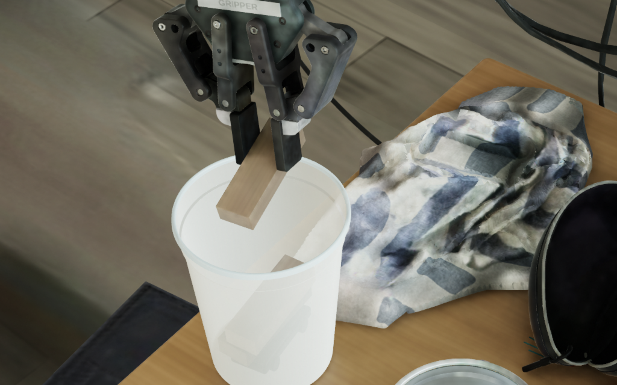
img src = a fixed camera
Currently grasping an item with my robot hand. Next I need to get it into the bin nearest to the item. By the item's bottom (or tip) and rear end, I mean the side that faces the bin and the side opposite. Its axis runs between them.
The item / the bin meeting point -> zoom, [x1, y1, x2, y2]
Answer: [100, 15, 470, 385]
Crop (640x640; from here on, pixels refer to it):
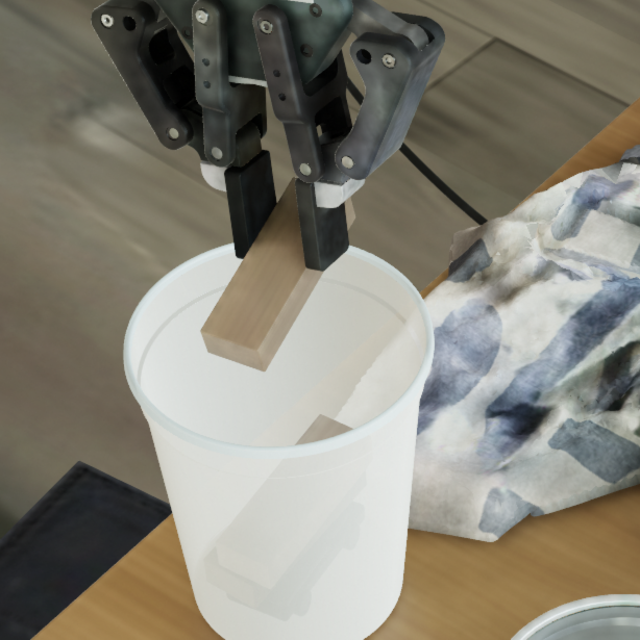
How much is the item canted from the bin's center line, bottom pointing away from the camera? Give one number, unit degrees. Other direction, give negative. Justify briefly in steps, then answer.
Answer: If it were straight, the item would be seen about 47° from end-on
It's seen about 36° from end-on
Its rear end leans 47 - 36 = 11° towards the camera, so its bottom points away from the camera
So: 11
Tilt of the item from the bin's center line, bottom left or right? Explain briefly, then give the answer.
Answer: Bottom at (282, 284)
10 mm back along its center line: (278, 269)
If it were straight, that would be at (281, 264)
The difference has a component of 3.5 px left
At about 2.7 px/mm, that's 3.5 / 2.7 = 1.3 mm
Its rear end leans asin(1.3 / 10) = 7° that way, so its bottom points right
So: right
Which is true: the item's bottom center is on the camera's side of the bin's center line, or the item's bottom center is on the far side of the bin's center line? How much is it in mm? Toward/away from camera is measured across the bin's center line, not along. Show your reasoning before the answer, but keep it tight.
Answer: Bottom at (282, 284), bin at (278, 339)
Gap along the axis ≈ 12.4 mm
Pushed straight in, it lands at (284, 308)
Its miss has a component of 30.3 px away from the camera
Scale that way ≈ 1.83 px/mm
Offset = 30.3 / 1.83 = 16.6 mm
So: 16.6 mm to the far side
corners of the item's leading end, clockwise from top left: (299, 199), (356, 217), (265, 373), (207, 352)
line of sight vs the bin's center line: 46°
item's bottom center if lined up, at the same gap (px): (276, 315)
